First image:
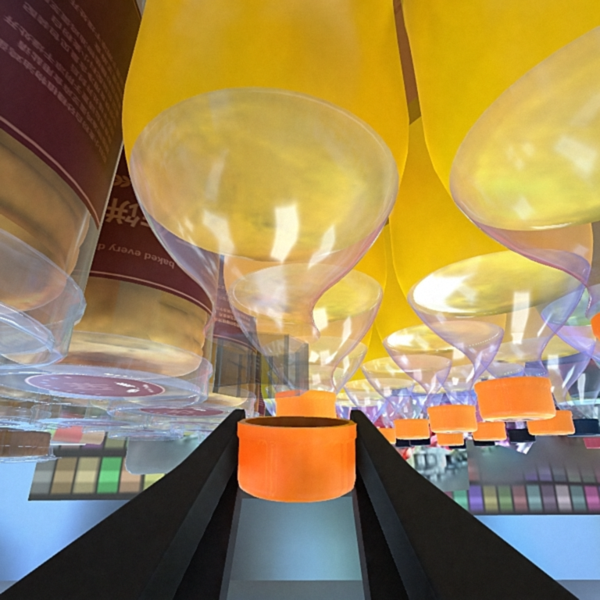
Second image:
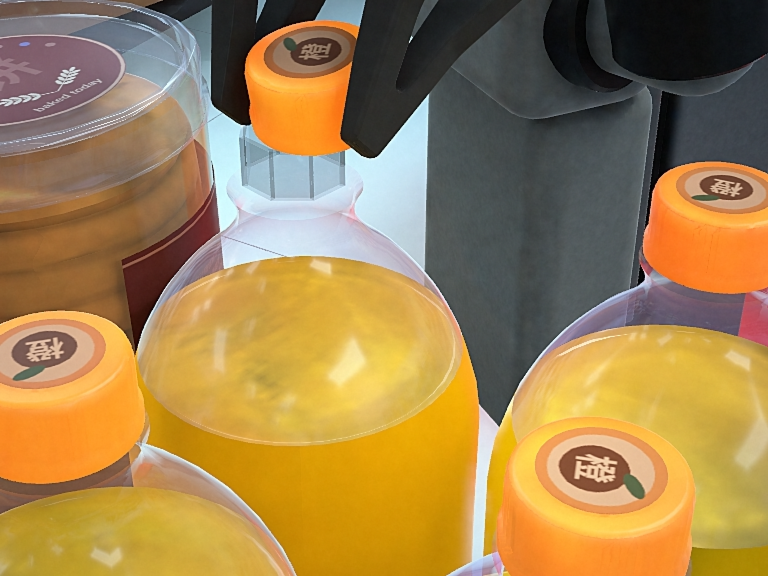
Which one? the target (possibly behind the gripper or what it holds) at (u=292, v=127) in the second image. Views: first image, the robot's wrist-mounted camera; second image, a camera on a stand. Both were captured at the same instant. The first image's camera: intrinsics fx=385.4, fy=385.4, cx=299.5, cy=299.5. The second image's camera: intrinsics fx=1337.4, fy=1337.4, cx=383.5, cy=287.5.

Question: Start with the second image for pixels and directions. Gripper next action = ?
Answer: Swing the gripped workpiece's rear end 6 deg right and 8 deg away from the camera, pivoting on its leading end. Move the gripped workpiece 7 mm left and 8 mm away from the camera. Then slide it straight on.
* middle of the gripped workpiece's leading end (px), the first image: (297, 421)
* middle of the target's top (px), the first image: (259, 391)
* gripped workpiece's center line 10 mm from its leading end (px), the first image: (296, 461)
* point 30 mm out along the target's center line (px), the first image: (254, 520)
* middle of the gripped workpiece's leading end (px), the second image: (321, 113)
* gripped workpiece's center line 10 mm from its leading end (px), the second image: (315, 76)
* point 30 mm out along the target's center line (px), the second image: (288, 5)
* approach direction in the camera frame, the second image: [0.00, 0.84, 0.55]
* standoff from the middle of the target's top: 7 mm
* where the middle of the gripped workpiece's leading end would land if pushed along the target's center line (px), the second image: (321, 142)
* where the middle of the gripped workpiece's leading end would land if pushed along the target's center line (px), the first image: (297, 393)

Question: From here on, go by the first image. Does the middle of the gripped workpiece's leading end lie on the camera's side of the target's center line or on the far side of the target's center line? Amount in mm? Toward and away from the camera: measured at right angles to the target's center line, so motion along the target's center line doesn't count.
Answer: 3 mm to the far side

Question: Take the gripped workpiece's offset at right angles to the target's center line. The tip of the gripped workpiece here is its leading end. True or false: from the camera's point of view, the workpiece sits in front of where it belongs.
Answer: False
